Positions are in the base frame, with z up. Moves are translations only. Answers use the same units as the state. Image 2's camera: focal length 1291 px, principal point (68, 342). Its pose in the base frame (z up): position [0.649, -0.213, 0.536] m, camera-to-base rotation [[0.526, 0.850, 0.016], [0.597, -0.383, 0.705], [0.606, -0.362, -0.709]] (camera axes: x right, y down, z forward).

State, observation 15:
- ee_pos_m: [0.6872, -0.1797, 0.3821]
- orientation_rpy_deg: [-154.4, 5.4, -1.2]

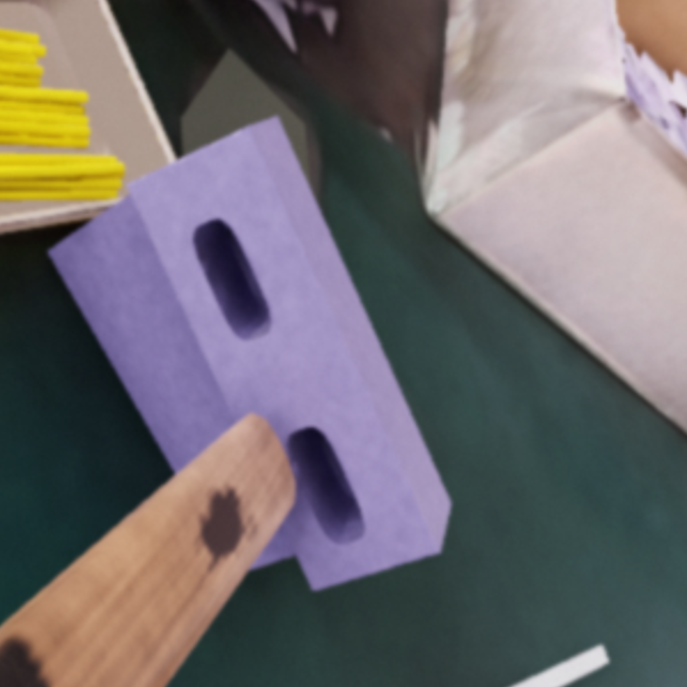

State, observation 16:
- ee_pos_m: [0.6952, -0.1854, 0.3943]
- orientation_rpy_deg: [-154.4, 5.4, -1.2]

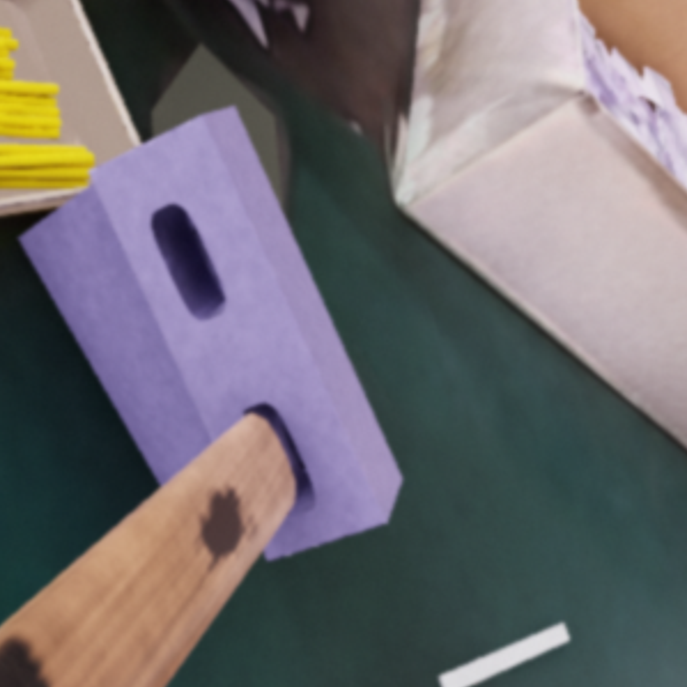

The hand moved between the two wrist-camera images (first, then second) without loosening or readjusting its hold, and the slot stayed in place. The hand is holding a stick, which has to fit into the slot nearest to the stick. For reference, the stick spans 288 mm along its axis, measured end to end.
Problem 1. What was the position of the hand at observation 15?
[0.6872, -0.1797, 0.3821]

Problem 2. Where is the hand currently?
[0.6952, -0.1854, 0.3943]
